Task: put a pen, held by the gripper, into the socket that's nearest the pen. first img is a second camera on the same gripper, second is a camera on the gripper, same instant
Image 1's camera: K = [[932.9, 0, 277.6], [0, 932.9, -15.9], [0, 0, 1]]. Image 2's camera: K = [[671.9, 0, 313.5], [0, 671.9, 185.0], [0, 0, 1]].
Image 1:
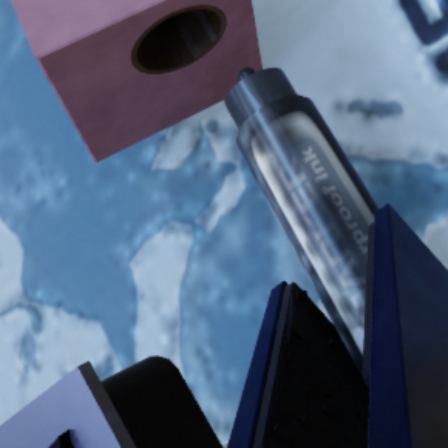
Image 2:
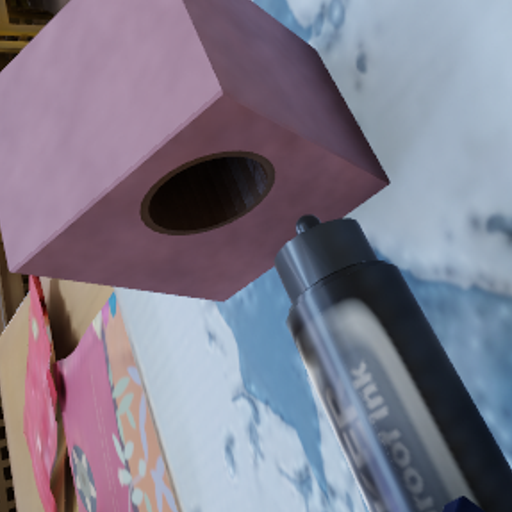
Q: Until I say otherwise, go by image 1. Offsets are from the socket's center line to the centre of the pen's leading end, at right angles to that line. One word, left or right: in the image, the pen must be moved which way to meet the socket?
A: left

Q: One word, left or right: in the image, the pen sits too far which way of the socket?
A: right

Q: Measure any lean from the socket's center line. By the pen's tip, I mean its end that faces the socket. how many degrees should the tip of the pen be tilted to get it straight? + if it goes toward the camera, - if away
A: -2°

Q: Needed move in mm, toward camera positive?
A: 9.4 mm

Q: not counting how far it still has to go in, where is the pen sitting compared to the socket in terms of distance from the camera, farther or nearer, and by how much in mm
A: farther, 9.4 mm

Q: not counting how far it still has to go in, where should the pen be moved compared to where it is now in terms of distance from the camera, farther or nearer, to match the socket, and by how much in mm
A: nearer, 9.4 mm
